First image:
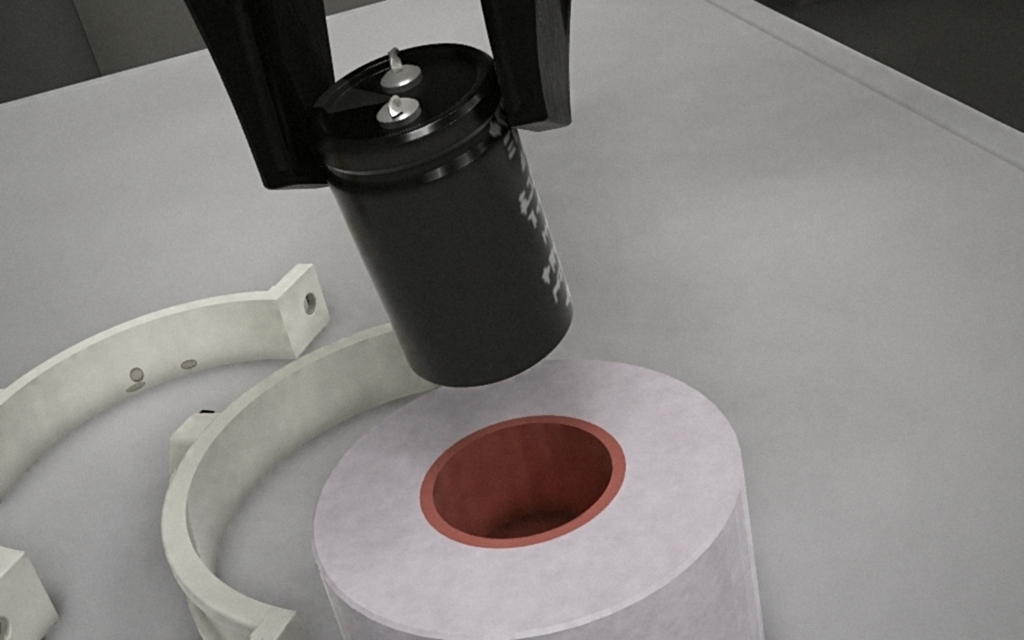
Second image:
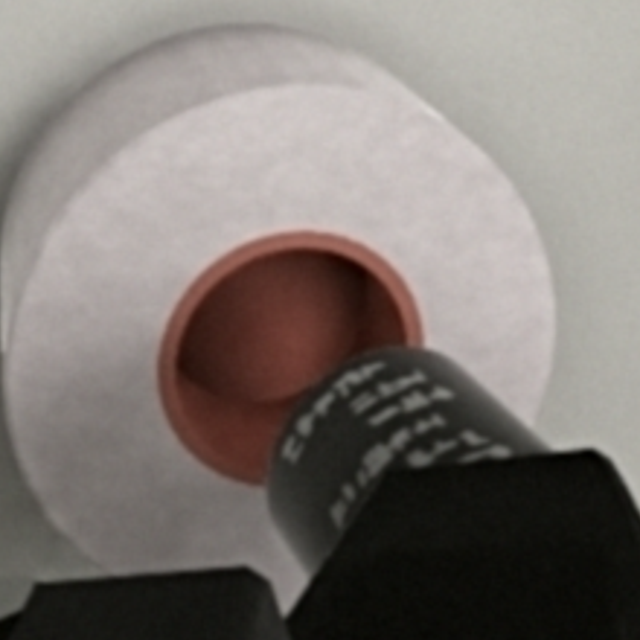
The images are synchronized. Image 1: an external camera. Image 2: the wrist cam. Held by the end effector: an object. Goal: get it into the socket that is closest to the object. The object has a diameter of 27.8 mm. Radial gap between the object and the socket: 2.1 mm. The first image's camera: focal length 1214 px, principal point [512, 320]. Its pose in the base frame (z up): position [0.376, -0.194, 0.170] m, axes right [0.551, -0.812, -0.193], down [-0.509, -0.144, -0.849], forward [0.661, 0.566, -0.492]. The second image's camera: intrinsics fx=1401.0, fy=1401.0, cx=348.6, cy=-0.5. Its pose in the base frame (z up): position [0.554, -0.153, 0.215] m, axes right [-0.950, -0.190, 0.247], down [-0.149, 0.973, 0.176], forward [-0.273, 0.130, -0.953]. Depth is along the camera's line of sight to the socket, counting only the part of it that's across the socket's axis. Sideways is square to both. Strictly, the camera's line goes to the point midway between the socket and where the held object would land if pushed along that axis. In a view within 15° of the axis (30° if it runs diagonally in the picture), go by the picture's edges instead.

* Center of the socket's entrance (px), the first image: [521, 477]
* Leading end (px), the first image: [490, 332]
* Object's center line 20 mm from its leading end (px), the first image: [452, 231]
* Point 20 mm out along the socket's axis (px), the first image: [499, 382]
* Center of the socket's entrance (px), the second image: [293, 361]
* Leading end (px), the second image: [378, 457]
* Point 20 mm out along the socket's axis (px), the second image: [328, 430]
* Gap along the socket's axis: 31.8 mm
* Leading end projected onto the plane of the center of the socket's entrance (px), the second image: [314, 342]
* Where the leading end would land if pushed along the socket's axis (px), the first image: [527, 489]
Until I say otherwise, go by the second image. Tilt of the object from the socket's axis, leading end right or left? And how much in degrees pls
7° left
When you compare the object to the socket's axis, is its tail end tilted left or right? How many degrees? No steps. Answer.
7° right
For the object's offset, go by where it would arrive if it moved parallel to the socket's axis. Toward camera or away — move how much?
0.9 mm away from the camera.
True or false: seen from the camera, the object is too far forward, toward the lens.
True
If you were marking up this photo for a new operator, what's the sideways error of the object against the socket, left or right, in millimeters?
Right, 3.7 mm
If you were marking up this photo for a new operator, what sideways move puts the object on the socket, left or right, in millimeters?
Left, 3.7 mm
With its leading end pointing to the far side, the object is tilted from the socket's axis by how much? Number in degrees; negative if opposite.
-5
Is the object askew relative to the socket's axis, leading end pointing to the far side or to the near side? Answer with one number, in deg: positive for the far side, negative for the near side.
-5
